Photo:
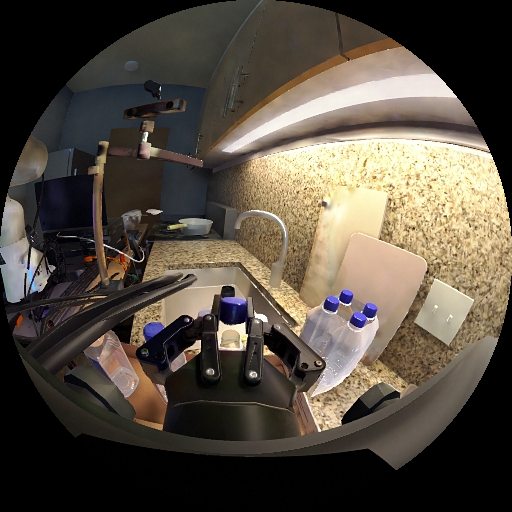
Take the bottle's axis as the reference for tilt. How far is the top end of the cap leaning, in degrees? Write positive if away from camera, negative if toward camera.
+19.5°

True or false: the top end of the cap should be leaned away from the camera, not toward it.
False

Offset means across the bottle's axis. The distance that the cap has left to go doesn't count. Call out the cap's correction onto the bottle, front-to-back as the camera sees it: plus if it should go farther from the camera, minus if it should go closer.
+11.5 mm
